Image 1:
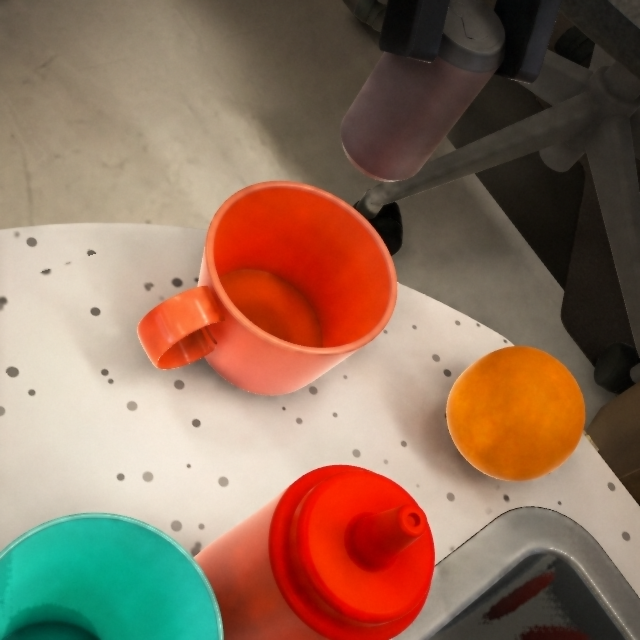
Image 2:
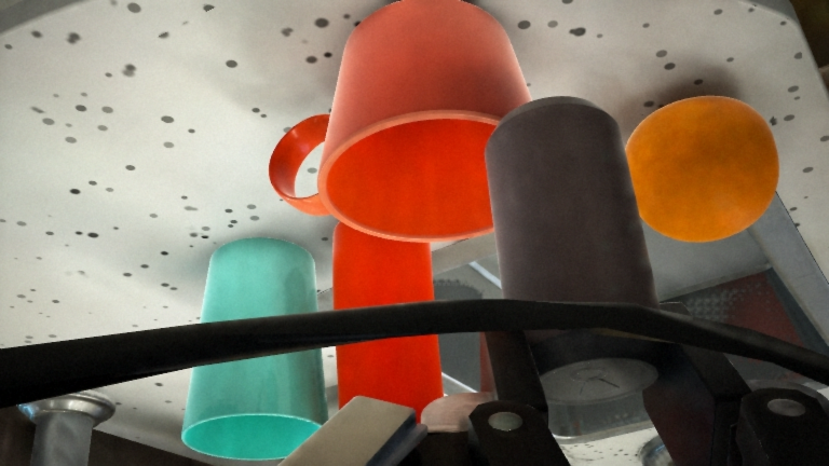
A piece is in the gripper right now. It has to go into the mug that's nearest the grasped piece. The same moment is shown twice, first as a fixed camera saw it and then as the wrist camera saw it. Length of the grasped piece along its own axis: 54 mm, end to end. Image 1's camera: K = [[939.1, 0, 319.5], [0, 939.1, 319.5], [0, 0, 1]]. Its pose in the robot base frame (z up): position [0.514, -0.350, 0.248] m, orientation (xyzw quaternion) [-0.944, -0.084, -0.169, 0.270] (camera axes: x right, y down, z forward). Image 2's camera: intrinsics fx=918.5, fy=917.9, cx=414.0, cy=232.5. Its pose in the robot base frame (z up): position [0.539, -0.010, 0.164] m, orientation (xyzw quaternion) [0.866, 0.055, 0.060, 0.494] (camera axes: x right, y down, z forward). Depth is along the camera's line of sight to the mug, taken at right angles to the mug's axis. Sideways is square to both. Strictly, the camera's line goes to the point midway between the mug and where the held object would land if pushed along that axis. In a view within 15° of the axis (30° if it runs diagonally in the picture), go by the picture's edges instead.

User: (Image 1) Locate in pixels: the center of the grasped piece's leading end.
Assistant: (376, 150)
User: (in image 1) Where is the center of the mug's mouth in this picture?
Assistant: (304, 264)
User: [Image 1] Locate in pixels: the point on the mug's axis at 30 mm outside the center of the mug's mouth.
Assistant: (345, 203)
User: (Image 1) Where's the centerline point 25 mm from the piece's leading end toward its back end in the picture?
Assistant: (415, 95)
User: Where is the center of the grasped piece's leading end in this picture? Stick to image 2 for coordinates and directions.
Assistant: (549, 131)
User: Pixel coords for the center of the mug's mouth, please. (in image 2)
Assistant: (436, 184)
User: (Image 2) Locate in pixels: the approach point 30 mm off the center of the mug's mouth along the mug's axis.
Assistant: (445, 295)
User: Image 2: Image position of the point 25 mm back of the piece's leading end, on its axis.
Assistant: (568, 237)
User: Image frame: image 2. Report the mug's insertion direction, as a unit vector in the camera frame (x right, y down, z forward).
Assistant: [-0.05, -0.86, 0.51]
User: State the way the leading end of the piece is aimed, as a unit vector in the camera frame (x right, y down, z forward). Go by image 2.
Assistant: [-0.07, -0.86, 0.50]
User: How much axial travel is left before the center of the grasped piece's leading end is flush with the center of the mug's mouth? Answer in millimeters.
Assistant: 12.2 mm
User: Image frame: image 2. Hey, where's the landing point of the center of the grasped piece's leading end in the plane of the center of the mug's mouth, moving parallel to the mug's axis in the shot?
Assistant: (542, 84)
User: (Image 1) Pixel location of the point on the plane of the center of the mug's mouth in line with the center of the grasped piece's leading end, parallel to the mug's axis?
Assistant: (360, 175)
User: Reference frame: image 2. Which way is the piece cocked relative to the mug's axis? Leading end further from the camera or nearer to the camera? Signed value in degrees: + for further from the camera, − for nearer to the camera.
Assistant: -0.3
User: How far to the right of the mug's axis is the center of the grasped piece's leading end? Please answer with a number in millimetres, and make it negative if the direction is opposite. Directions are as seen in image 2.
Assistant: 26.1
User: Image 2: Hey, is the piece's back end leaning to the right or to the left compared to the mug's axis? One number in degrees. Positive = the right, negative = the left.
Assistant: 0.9
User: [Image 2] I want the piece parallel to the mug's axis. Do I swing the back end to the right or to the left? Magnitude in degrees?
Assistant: 0.9° left
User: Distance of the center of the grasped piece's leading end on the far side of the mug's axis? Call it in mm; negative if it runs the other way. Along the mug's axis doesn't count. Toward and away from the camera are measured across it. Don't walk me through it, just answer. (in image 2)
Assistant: -33.5
